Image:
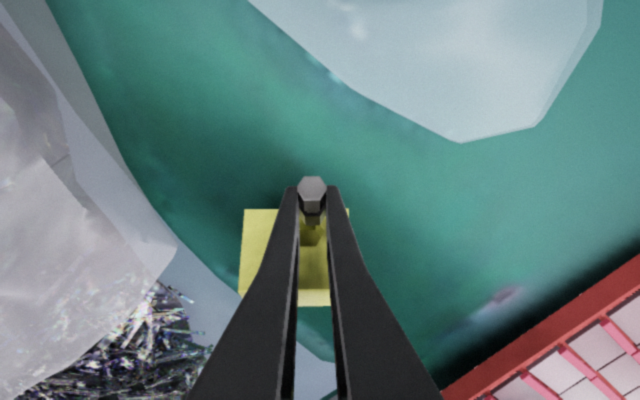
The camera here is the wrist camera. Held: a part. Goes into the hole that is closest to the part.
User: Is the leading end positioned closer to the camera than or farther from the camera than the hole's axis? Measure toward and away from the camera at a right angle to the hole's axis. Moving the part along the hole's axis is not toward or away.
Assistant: Farther
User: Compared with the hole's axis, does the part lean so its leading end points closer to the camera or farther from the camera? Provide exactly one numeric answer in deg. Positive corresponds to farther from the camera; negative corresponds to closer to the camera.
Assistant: -1
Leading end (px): (312, 215)
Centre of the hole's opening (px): (307, 231)
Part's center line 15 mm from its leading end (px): (312, 194)
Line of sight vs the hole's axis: 22 degrees
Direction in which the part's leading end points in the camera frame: [0.00, 0.46, 0.89]
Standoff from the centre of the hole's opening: 11 mm
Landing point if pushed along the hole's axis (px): (312, 227)
